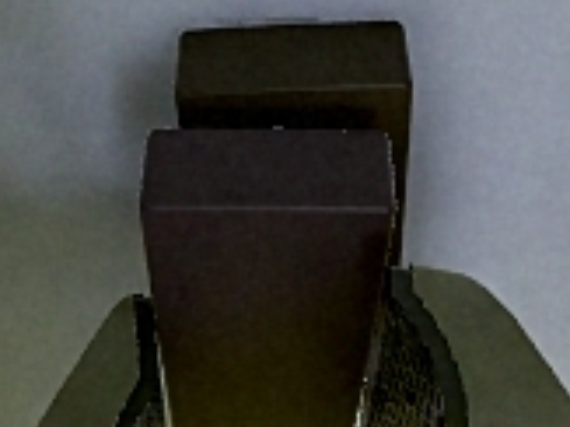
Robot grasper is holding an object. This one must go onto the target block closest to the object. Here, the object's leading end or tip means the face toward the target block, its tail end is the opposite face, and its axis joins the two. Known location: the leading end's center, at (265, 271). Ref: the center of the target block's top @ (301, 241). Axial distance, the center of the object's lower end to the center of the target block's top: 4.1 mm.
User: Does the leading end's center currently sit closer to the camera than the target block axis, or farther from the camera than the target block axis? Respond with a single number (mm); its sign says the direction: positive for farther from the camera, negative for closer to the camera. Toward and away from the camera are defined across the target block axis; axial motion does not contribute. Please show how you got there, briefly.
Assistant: Leading end at (265, 271), target block at (301, 241)
Gap along the axis ≈ 4.1 mm
Pushed straight on, it lands at (264, 249)
Its miss has a component of 8.0 px farther from the camera
Scale that way ≈ 4.36 px/mm
Offset = 8.0 / 4.36 = 1.8 mm
Answer: 1.8

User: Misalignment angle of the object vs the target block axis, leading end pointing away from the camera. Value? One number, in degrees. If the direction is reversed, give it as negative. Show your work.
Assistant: If it were straight, the object would be seen about 53° from end-on
It's seen about 54° from end-on
Its tail end leans 54 - 53 = 1° farther from the camera, so its leading end points closer to the camera
Answer: -1

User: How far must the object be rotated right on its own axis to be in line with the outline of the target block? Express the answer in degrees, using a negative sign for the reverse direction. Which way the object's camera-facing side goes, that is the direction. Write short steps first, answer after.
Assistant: Across its leading end, its midline runs from (162, 271) to (367, 272)
Matched to the target block, that would run from (163, 276) to (367, 268)
So it's rolled about 4° right
Answer: -4
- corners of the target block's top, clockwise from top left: (168, 91), (417, 80), (396, 351), (218, 357)
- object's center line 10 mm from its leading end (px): (265, 331)
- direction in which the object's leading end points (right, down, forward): [0.00, -0.86, 0.51]
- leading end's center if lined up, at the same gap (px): (302, 263)
